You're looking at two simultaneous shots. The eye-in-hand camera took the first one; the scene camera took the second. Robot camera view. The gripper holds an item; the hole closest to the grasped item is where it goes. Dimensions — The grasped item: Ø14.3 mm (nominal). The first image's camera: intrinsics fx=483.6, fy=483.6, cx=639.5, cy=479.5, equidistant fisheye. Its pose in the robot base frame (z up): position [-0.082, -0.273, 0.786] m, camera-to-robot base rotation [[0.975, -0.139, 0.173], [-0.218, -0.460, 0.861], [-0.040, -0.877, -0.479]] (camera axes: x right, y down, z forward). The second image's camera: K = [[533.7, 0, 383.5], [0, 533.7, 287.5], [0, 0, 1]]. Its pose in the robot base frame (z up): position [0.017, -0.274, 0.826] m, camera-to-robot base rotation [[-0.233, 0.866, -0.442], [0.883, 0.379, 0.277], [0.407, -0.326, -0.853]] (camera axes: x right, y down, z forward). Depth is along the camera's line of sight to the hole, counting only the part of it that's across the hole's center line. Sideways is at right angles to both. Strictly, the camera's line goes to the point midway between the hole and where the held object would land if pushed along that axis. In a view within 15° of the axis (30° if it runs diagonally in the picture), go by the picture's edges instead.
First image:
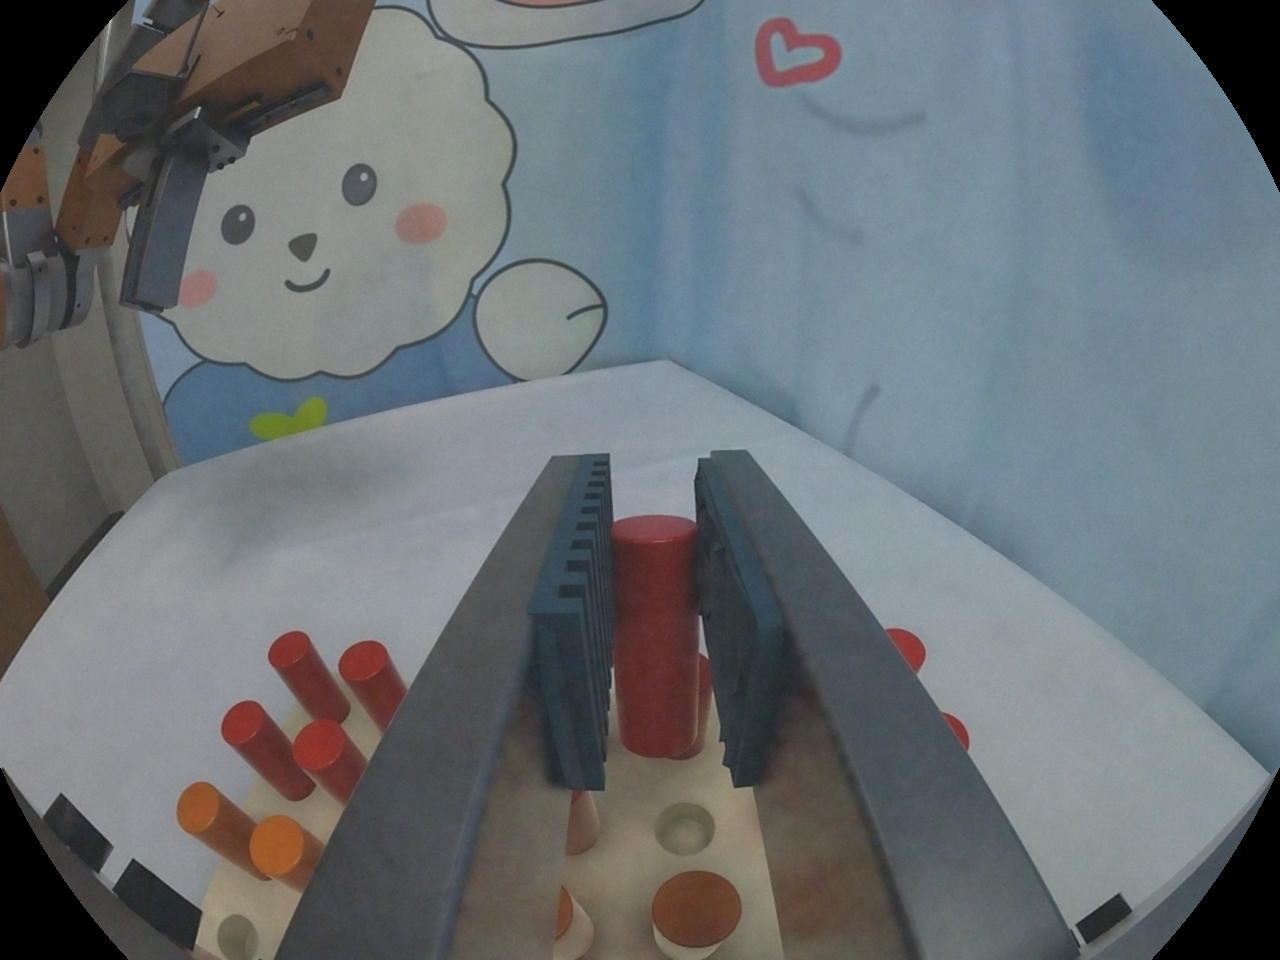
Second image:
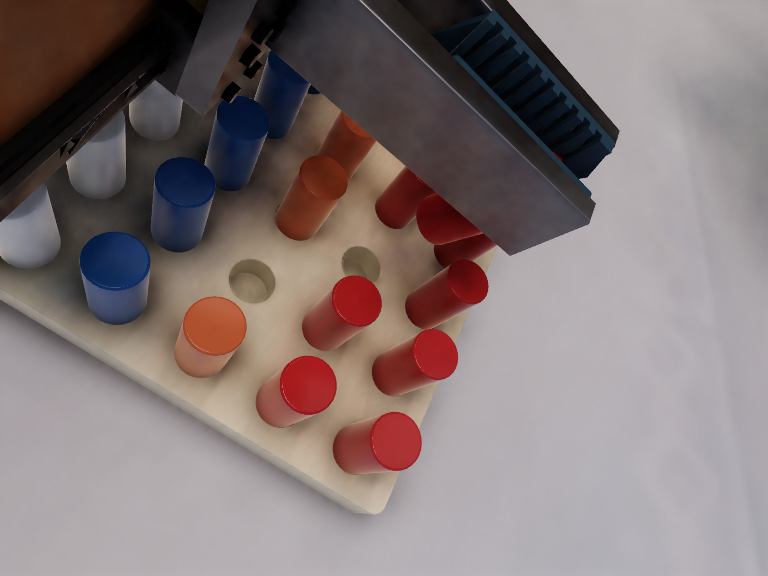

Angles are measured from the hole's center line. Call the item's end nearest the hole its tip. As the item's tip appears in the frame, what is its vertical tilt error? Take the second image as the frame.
Tip tilted up
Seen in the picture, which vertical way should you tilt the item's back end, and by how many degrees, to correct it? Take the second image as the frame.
Up, 17.4°
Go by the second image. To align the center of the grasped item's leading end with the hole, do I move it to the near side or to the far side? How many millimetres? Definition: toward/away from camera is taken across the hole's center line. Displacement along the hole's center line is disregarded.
Near side, 7.0 mm
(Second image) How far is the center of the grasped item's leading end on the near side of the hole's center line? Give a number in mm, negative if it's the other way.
-7.0
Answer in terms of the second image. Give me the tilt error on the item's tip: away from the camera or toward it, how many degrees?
Toward the camera, 4.4°
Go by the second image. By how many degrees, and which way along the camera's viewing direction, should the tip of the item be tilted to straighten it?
4.4° away from the camera
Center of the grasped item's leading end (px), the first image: (657, 734)
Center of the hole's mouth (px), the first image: (684, 827)
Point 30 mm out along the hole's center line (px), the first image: (689, 773)
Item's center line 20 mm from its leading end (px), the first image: (655, 643)
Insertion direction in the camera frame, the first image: [0.04, 0.88, 0.48]
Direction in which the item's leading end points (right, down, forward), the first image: [0.03, 0.98, 0.19]
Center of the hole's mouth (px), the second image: (361, 265)
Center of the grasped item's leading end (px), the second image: (433, 221)
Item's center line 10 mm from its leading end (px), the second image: (459, 212)
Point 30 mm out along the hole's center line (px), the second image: (400, 227)
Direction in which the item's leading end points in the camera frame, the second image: [-0.64, 0.14, 0.76]
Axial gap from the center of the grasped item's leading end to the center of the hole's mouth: 34.4 mm
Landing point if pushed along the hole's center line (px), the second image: (384, 264)
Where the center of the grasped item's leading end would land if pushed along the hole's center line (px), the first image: (659, 804)
